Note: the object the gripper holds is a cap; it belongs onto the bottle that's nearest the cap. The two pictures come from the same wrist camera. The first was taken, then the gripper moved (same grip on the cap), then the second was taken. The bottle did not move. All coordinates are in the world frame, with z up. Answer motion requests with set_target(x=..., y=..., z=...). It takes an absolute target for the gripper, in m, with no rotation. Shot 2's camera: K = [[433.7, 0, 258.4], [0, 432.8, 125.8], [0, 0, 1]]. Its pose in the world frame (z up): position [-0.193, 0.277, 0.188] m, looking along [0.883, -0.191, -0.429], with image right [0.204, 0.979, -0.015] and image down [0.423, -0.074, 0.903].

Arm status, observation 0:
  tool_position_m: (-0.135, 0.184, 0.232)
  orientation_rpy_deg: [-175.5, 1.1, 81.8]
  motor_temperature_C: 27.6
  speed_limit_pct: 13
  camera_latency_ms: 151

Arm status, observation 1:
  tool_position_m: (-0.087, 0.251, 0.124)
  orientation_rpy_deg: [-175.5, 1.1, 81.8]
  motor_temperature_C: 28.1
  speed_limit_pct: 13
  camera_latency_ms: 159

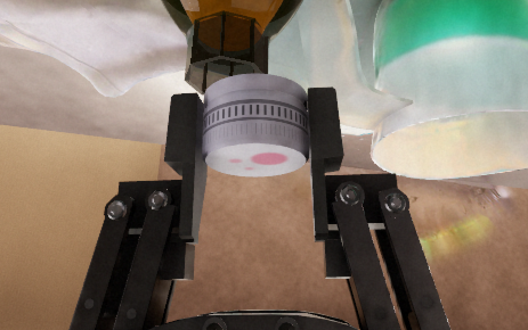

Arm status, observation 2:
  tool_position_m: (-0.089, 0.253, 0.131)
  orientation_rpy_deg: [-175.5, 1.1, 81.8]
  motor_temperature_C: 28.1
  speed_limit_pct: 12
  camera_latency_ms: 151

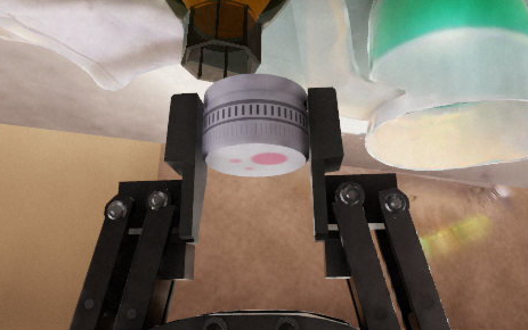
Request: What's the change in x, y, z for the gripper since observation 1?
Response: (-0.002, 0.002, 0.007)
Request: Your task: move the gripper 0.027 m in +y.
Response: set_target(x=-0.089, y=0.280, z=0.131)
